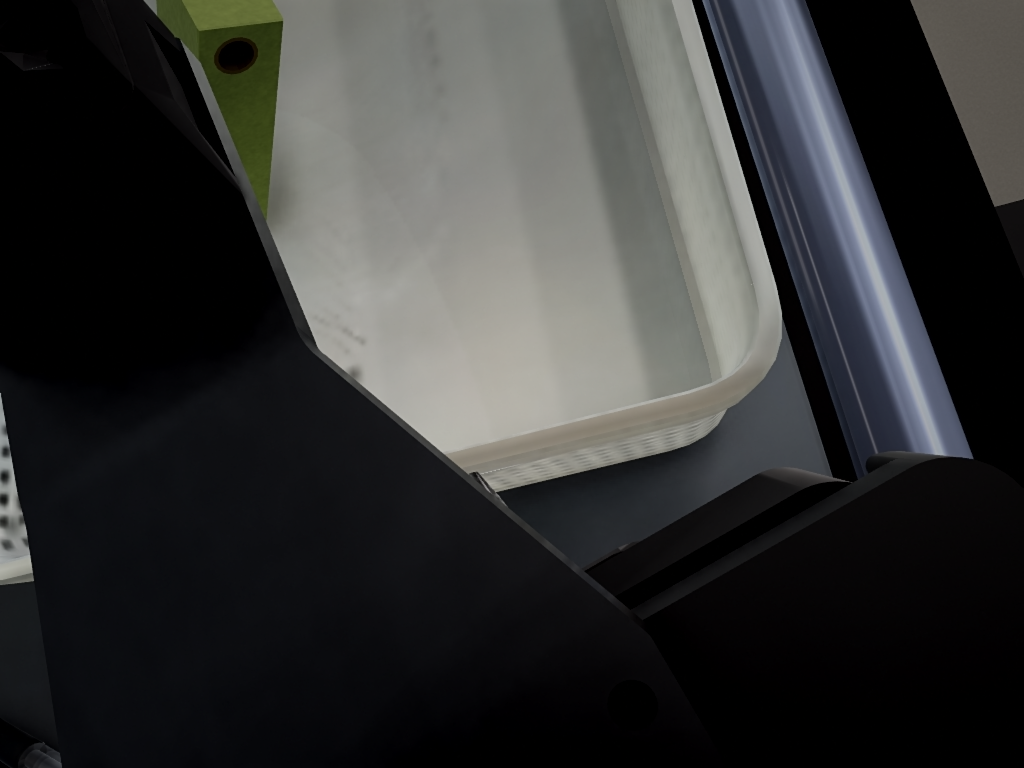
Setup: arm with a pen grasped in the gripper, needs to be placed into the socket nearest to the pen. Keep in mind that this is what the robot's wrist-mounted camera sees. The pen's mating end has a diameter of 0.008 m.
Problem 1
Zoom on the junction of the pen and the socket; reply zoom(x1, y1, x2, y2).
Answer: zoom(150, 0, 730, 580)
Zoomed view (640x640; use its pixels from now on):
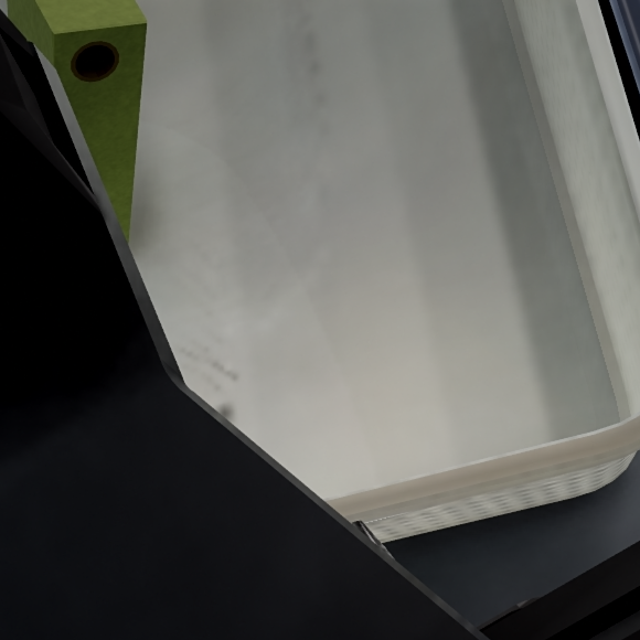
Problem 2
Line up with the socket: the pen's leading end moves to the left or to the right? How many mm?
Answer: 0 mm
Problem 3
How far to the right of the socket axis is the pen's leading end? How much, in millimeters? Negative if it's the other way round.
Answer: 0
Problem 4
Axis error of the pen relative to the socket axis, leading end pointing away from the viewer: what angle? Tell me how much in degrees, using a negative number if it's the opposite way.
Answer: 0
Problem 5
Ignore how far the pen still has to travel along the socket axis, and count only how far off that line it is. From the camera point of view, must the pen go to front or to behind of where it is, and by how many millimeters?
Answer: To front, 2 mm
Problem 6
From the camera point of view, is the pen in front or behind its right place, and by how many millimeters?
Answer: Behind, 2 mm
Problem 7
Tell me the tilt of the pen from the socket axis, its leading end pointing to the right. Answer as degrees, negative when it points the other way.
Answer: 1
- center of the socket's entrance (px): (95, 61)
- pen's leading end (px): (355, 520)
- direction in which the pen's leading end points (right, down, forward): [-0.46, -0.81, 0.35]
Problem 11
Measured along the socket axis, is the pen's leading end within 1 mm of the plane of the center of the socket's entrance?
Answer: no
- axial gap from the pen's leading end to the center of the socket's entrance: 120 mm
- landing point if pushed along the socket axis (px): (99, 67)
